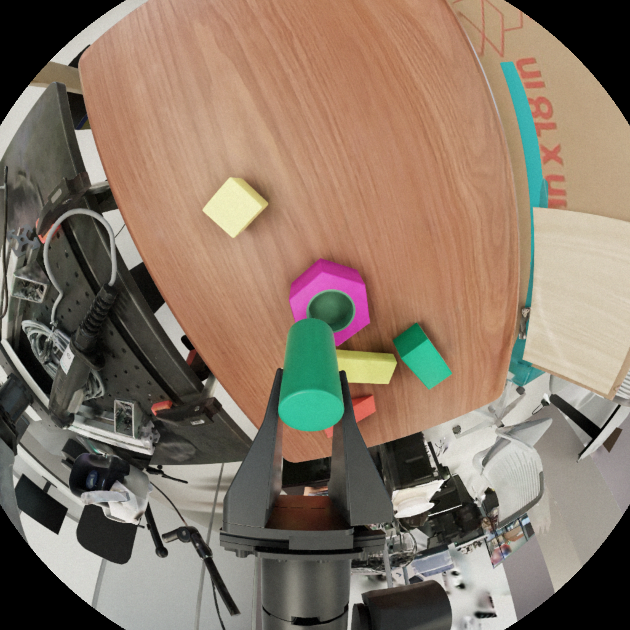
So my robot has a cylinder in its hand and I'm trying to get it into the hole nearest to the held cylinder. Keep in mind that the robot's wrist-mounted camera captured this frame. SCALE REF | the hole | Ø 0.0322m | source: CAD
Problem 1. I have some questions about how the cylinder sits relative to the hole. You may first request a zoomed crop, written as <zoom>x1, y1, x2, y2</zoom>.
<zoom>220, 250, 390, 420</zoom>
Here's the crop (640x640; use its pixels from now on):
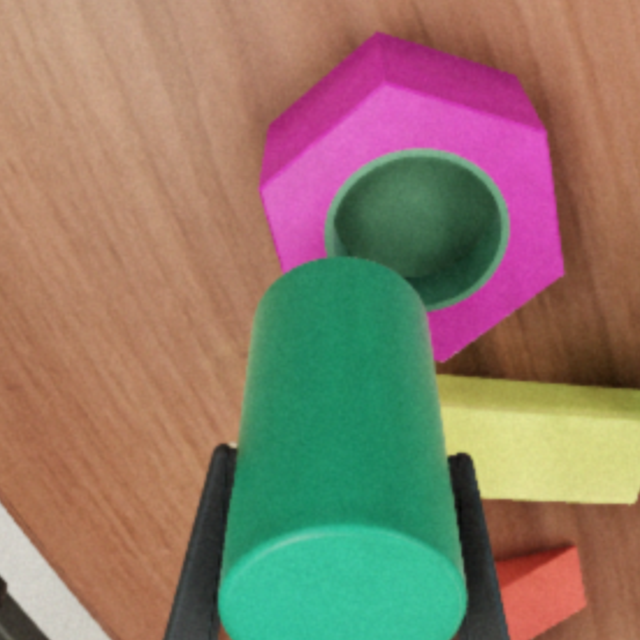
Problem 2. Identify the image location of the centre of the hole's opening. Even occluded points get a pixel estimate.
(417, 234)
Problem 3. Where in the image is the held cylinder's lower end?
(340, 331)
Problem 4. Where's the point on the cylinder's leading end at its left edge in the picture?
(253, 338)
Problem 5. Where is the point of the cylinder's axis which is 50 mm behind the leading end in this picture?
(344, 546)
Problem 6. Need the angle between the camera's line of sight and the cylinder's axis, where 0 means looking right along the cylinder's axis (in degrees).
33 degrees
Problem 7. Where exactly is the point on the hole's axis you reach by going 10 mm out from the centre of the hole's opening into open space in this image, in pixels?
(421, 261)
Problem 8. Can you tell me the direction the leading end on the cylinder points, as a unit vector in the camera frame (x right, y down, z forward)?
[-0.02, -0.47, 0.88]
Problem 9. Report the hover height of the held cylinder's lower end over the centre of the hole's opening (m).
0.0235 m
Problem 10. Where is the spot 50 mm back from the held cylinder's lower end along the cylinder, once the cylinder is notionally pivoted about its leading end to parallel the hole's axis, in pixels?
(345, 549)
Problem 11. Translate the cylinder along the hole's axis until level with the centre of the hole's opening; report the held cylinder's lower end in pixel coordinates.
(339, 261)
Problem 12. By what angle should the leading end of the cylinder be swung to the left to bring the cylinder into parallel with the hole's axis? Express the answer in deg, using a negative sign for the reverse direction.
0
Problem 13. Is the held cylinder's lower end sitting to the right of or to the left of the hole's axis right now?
left
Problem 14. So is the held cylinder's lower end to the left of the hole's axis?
yes
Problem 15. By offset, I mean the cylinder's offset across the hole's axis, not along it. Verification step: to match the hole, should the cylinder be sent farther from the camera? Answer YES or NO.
NO
